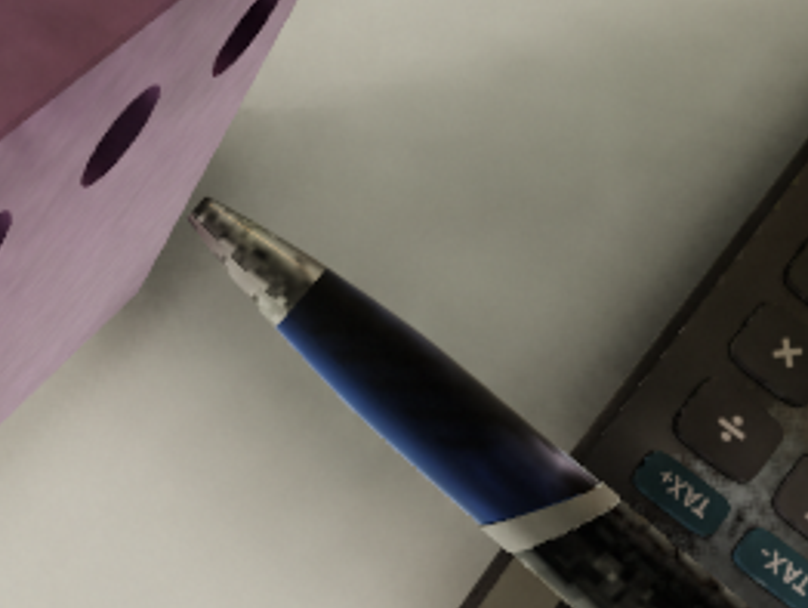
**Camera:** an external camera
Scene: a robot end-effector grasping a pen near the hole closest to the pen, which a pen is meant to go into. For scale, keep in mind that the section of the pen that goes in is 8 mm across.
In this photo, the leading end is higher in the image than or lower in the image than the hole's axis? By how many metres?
Lower, 0.0008 m
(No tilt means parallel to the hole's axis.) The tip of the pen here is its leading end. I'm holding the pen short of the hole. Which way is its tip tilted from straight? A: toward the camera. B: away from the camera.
A
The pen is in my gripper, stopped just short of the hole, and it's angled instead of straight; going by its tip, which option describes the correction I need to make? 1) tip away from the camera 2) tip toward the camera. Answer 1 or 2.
1
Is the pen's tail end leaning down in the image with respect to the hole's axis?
Yes
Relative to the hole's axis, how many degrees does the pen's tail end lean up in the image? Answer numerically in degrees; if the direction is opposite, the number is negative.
-2
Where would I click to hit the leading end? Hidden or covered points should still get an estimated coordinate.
(196, 207)
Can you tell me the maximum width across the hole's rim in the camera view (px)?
127 px
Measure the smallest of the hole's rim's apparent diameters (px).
28 px
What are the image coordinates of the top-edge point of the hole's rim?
(159, 85)
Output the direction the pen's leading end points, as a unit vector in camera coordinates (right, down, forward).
[-0.76, -0.65, -0.06]
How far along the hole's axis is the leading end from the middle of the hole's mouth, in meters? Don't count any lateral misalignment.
0.0114 m
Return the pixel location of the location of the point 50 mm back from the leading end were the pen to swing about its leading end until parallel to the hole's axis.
(571, 506)
